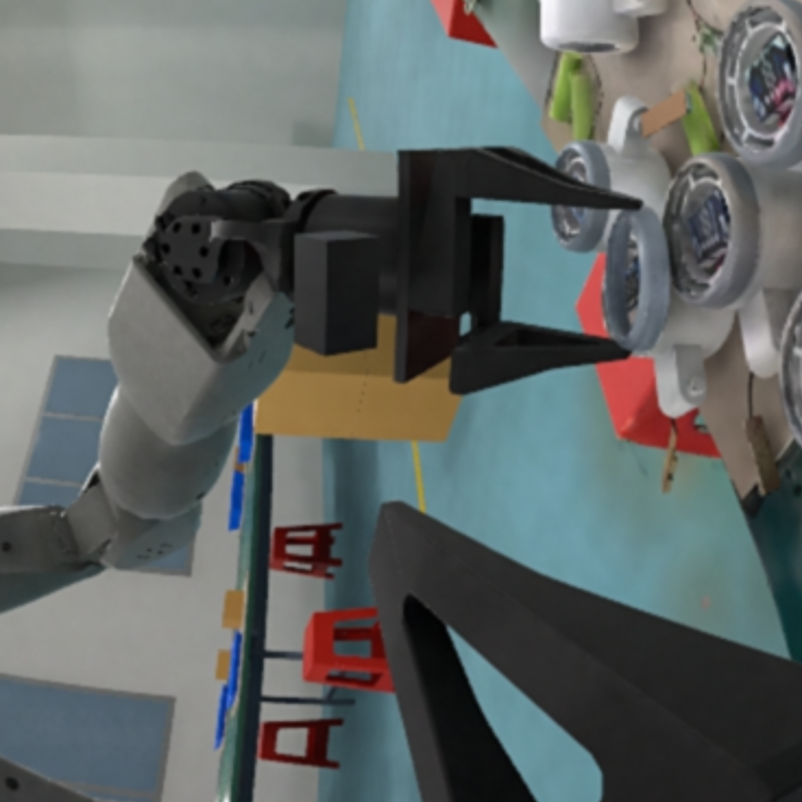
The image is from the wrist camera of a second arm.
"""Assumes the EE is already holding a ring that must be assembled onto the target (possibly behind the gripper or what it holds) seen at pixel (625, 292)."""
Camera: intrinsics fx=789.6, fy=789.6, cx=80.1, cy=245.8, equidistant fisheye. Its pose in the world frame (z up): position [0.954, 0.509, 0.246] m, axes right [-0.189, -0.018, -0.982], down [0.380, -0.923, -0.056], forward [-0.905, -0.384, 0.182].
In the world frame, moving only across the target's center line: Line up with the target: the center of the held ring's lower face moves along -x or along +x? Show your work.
Move down in the image ≈ 6.6 mm, along [0.40, -0.92, 0.00]
Move farther from the camera ≈ 32.6 mm, along [-0.92, -0.40, 0.00]
x: 6.6 × 0.4 + 32.6 × -0.92 = -27.4 mm
=> -x
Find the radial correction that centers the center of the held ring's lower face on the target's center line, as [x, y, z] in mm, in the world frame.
[-27.2, -19.1, 0.0]
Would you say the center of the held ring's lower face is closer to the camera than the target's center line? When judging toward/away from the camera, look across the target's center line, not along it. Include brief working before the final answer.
Leading end at (645, 278), target at (625, 292)
Gap along the axis ≈ 8.1 mm
Pushed straight on, it lands at (661, 279)
Its miss has a component of 35.0 px closer to the camera
Scale that way ≈ 1.07 px/mm
Offset = 35.0 / 1.07 = 32.7 mm
=> yes
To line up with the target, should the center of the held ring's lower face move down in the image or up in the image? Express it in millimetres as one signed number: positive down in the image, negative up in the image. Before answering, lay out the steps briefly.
Leading end at (645, 278), target at (625, 292)
Gap along the axis ≈ 8.1 mm
Pushed straight on, it lands at (661, 279)
Its miss has a component of 15.2 px up in the image
Scale that way ≈ 2.31 px/mm
Offset = 15.2 / 2.31 = 6.6 mm
=> 6.6
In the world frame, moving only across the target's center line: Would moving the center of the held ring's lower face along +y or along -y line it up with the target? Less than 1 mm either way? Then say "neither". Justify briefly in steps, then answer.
Move down in the image ≈ 6.6 mm, along [0.40, -0.92, 0.00]
Move farther from the camera ≈ 32.6 mm, along [-0.92, -0.40, 0.00]
y: 6.6 × -0.92 + 32.6 × -0.4 = -19.1 mm
=> -y
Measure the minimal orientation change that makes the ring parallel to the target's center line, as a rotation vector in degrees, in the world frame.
[-7, 9, 0]
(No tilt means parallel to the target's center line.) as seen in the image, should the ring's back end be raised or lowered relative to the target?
it should be raised.
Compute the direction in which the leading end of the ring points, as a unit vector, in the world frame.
[0.15, 0.12, -0.98]
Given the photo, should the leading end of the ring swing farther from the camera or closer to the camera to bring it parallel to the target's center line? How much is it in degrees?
11° farther
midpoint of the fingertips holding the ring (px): (638, 279)
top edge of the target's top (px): (627, 235)
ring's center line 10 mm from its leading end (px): (624, 278)
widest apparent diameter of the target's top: 114 px
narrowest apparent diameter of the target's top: 51 px
